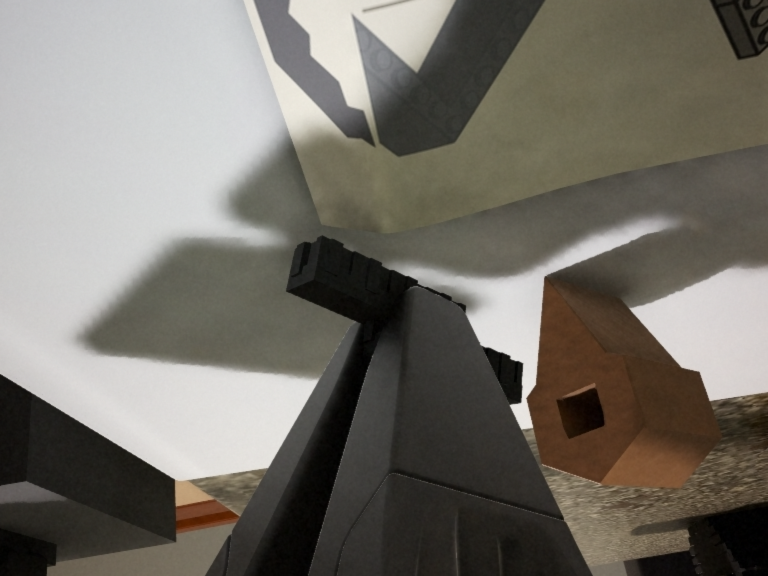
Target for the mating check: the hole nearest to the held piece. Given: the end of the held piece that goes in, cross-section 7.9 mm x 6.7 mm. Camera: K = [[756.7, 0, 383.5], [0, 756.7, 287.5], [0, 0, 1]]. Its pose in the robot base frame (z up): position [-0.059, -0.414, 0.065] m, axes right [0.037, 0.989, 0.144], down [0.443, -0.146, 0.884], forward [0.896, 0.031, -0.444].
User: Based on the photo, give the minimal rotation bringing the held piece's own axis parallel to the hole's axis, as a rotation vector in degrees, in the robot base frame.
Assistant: [-8, 7, 1]

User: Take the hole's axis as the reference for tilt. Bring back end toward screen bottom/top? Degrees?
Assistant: Toward screen bottom, 11°

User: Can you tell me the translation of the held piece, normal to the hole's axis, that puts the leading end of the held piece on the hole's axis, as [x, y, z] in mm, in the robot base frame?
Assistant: [1.2, -1.1, 1.9]

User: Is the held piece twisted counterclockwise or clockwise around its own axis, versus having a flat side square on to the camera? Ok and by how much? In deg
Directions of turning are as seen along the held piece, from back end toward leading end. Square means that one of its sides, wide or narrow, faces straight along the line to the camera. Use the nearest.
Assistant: 25° counterclockwise

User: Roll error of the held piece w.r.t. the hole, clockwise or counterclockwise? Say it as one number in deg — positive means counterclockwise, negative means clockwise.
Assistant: -13

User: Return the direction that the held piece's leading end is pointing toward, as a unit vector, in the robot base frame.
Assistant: [0.66, 0.72, 0.19]

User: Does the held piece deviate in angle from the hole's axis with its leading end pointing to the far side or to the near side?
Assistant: Near side

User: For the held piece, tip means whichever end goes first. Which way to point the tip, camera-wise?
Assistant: Away from the camera.

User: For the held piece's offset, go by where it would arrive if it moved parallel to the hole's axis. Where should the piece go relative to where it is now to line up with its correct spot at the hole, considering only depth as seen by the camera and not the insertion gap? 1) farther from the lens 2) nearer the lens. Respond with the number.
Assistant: 1

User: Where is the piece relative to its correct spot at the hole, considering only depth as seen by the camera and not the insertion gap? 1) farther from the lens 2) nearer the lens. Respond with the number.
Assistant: 2

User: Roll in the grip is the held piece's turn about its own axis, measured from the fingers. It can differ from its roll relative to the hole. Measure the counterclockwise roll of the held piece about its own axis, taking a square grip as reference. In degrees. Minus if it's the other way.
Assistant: -11

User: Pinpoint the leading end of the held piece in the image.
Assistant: (508, 386)

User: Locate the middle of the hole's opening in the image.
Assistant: (580, 411)

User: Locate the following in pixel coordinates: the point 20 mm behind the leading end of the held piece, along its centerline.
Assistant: (417, 347)

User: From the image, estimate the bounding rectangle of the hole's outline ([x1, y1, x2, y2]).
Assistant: [556, 382, 606, 440]

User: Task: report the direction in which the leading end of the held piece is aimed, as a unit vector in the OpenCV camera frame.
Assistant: [0.77, 0.36, 0.53]

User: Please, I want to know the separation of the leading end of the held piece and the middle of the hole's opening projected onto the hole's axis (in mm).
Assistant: 21

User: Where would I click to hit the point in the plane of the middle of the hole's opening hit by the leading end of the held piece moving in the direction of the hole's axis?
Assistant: (585, 398)

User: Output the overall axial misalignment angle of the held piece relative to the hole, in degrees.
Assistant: 11
